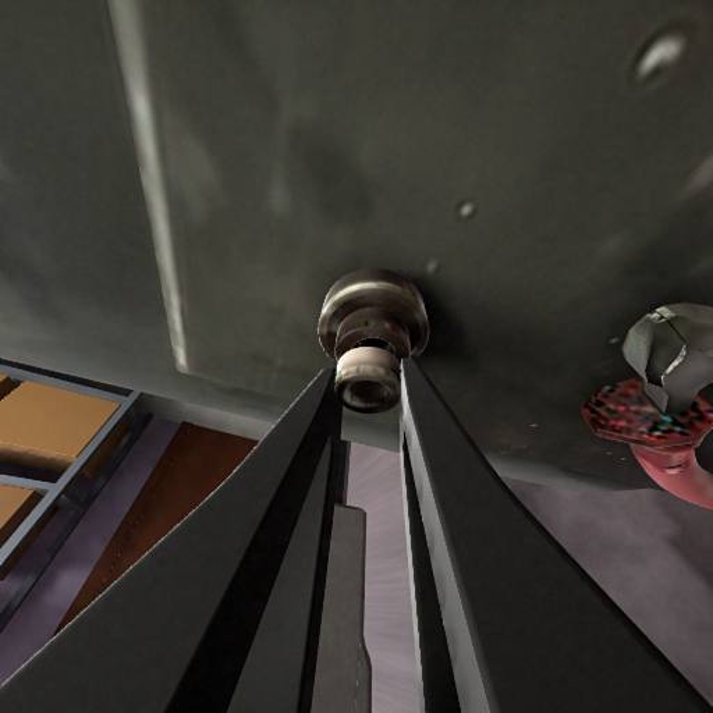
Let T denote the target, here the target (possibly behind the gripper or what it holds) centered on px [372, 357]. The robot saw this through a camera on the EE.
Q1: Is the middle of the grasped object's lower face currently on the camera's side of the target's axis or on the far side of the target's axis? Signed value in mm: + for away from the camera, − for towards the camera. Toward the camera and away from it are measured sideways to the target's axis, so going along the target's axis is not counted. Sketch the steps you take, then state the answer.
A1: Leading end at (369,367), target at (372,357)
Gap along the axis ≈ 0.9 mm
Pushed straight on, it lands at (369,365)
Its miss has a component of 8.1 px away from the camera
Scale that way ≈ 2.77 px/mm
Offset = 8.1 / 2.77 = 2.9 mm
So: 2.9
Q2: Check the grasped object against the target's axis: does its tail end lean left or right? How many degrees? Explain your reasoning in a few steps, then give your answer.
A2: Leading end at (369,367)
10 mm back along its center line: (367,400)
If it were straight, that would be at (368,400)
The difference has a component of 0.8 px left
At about 4.45 px/mm, that's 0.8 / 4.45 = 0.2 mm
Its tail end leans asin(0.2 / 10) = 1° that way, so its leading end points right
So: 1 degree left
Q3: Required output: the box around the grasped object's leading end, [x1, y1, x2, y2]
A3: [338, 344, 401, 387]
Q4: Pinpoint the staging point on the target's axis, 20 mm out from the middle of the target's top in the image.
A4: (371,430)
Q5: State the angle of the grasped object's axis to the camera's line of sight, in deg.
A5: 47
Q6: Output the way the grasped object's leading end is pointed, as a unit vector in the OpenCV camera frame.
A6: [0.07, -0.70, 0.71]
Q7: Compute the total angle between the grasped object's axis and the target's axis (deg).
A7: 1
